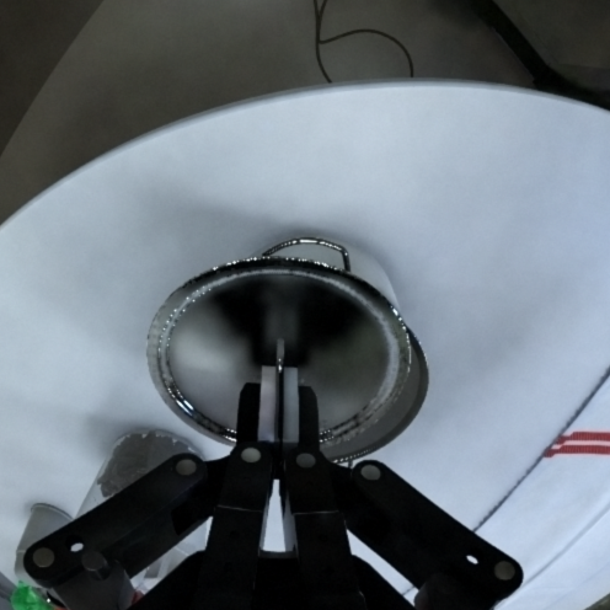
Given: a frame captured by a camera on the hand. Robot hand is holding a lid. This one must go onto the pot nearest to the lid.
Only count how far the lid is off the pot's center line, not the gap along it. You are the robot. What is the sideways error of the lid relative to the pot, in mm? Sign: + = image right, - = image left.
-13.8 mm
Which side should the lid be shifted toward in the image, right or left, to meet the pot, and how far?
Right, 13.8 mm
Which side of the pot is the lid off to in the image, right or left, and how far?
Left, 13.8 mm
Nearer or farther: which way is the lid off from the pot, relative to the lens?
Nearer
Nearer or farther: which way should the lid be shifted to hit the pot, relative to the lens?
Farther
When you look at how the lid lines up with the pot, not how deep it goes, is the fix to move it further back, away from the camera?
Yes
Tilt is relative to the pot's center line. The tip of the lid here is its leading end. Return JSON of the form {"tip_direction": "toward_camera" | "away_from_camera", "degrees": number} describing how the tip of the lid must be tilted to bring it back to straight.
{"tip_direction": "away_from_camera", "degrees": 3}
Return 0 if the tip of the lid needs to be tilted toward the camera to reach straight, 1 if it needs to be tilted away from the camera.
1
